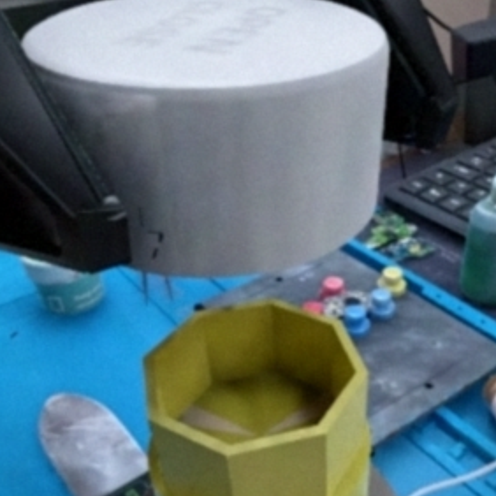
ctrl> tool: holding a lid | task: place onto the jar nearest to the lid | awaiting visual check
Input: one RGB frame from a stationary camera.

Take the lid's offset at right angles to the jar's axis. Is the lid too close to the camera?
No.
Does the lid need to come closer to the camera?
Yes.
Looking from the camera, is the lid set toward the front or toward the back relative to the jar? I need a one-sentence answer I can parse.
It is set toward the back.
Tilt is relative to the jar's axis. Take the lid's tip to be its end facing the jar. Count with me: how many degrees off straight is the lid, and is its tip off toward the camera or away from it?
2 degrees, away from the camera.
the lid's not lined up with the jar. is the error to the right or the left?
to the left
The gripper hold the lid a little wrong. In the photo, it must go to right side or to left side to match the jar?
Right side
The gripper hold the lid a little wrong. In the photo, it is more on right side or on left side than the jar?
Left side
